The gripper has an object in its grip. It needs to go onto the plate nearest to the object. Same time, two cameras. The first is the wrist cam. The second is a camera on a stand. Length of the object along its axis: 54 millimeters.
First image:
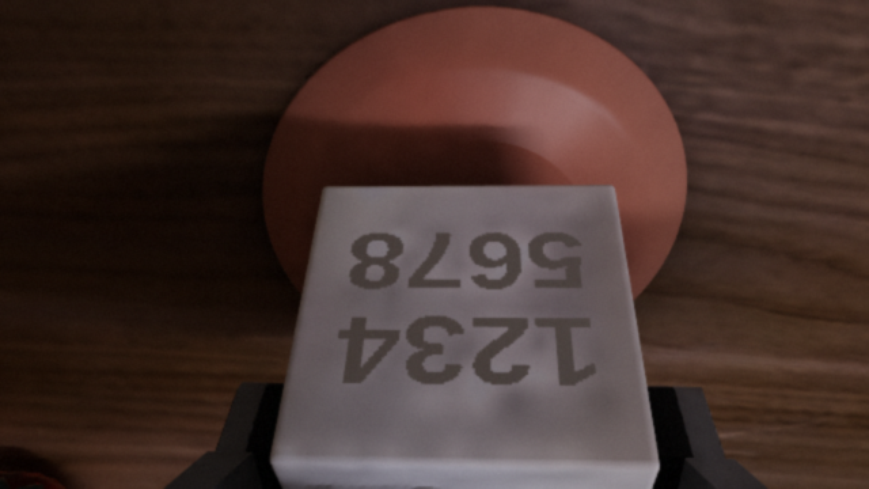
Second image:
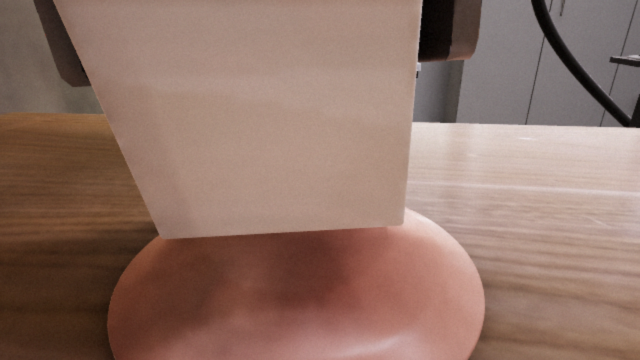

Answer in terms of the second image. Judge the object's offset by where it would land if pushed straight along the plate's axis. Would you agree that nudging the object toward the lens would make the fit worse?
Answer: No
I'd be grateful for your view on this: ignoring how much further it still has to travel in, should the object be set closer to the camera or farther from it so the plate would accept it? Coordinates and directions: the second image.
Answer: closer
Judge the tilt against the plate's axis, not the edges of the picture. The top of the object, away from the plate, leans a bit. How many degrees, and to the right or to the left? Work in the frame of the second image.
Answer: 4° to the left
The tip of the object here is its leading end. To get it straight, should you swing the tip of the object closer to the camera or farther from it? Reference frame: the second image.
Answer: closer
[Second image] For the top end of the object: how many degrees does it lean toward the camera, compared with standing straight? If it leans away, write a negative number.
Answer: +12°
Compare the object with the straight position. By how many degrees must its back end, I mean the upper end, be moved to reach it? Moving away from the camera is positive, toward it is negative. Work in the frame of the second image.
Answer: +12°
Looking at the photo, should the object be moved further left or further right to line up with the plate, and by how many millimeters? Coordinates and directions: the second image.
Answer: Further right, 1.9 mm
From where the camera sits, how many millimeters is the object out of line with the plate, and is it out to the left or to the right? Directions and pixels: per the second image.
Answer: 1.9 mm, to the left
